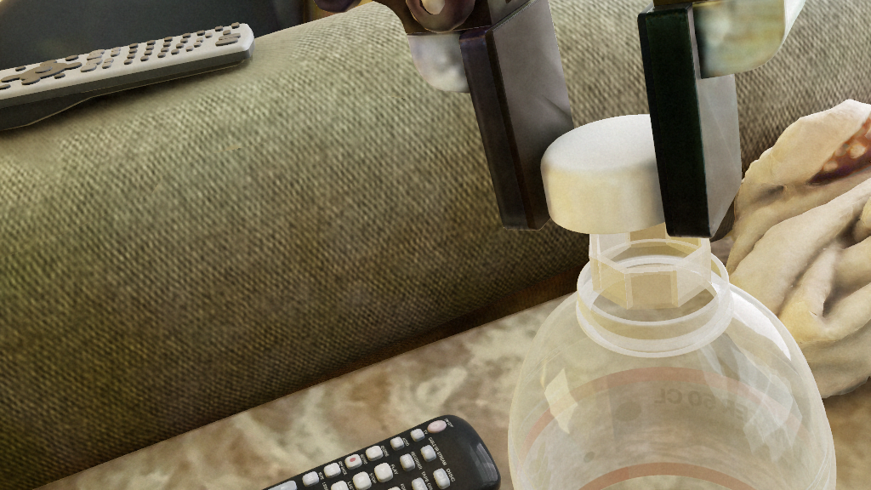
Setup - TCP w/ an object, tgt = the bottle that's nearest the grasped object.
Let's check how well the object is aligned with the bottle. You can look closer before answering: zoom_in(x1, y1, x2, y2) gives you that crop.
zoom_in(470, 40, 770, 340)
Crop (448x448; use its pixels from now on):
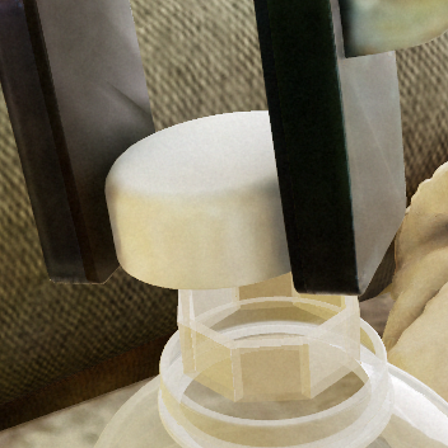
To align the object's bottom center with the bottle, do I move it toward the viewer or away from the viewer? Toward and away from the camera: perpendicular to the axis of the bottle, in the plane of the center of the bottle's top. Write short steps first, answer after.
Bottom at (228,235), bottle at (265,295)
Gap along the axis ≈ 5.2 mm
Pushed straight on, it lands at (231,271)
Its miss has a component of 26.5 px away from the viewer
Scale that way ≈ 4.58 px/mm
Offset = 26.5 / 4.58 = 5.8 mm
Answer: Toward
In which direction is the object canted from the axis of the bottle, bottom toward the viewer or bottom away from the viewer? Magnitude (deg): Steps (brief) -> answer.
Bottom at (228,235)
10 mm back along its center line: (215,158)
If it were straight, that would be at (222,160)
The difference has a component of 3.3 px away from the viewer
At about 4.01 px/mm, that's 3.3 / 4.01 = 0.8 mm
Its tail end leans asin(0.8 / 10) = 5° that way, so its bottom points toward the viewer
Answer: 5° toward
